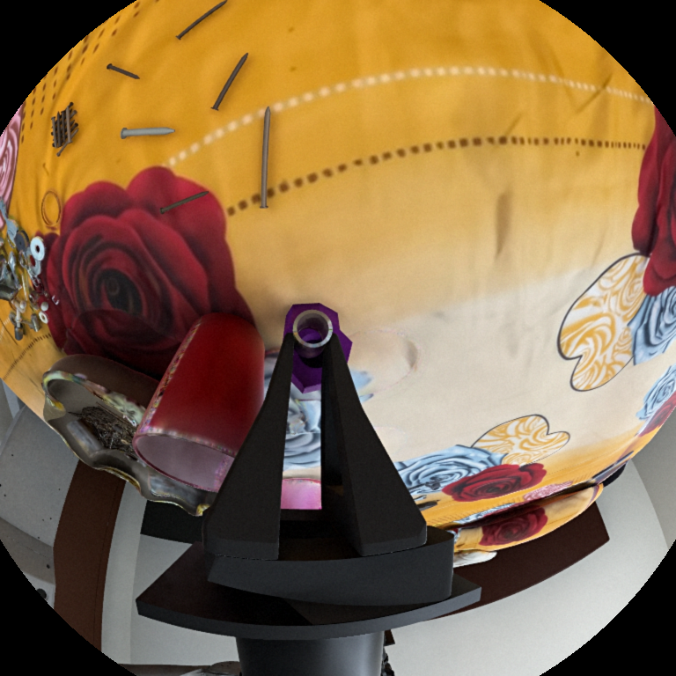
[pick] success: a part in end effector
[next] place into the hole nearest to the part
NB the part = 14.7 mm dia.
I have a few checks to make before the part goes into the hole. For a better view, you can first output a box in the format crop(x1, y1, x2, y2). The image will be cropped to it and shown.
crop(260, 300, 360, 400)
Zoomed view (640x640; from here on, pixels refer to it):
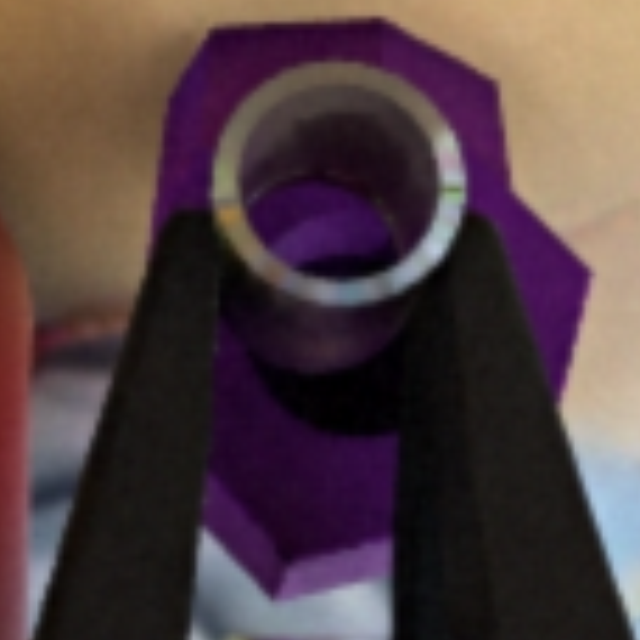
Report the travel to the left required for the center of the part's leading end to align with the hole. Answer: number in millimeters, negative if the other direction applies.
-4.3
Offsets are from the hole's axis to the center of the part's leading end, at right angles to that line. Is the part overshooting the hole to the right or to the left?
left
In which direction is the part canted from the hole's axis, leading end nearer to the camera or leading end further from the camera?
Further
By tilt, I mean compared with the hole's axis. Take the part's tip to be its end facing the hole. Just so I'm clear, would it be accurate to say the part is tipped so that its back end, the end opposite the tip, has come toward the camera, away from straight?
Yes
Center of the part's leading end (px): (313, 266)
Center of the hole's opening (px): (359, 321)
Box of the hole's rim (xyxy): [242, 210, 475, 437]
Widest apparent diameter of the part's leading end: 213 px
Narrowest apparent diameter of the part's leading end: 205 px
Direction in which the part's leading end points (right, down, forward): [-0.18, 0.26, 0.95]
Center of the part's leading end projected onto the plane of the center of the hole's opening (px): (303, 309)
